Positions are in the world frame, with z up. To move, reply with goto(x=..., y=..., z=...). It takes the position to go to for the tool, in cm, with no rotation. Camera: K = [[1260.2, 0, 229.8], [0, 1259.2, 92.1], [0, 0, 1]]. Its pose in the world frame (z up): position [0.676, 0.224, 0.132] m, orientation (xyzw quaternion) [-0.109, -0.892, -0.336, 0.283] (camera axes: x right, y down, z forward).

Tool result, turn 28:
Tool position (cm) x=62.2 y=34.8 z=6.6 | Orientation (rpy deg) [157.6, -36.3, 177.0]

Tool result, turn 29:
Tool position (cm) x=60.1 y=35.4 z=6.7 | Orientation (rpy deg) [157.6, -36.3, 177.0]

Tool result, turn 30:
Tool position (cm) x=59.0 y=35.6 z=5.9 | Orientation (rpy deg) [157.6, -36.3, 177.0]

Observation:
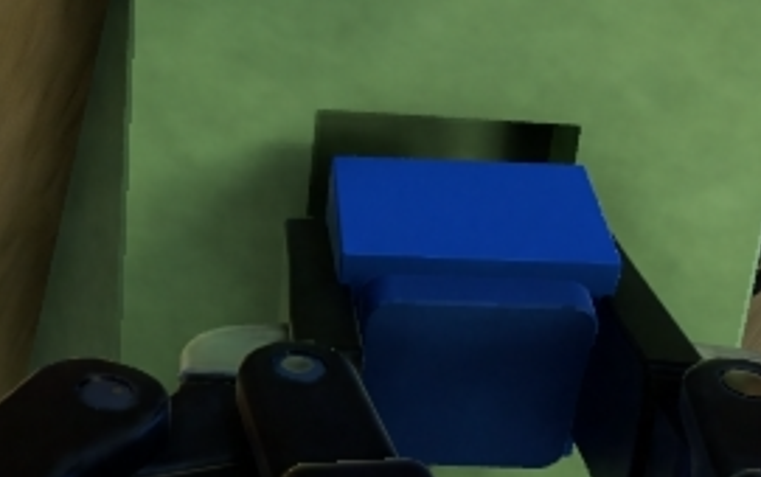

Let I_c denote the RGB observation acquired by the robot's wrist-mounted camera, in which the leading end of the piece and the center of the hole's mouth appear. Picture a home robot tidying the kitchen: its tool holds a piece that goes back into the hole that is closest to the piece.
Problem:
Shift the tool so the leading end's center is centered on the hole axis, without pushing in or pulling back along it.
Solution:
goto(x=59.0, y=35.6, z=5.9)
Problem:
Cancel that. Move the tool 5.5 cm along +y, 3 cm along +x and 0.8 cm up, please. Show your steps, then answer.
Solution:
Now at x=59.0 y=35.6 z=5.9
Move by x=3.0 y=5.5 z=0.8
x: 59.0 + 3.0 = 62.0
y: 35.6 + 5.5 = 41.1
z: 5.9 + 0.8 = 6.7
=> goto(x=62.0, y=41.1, z=6.7)
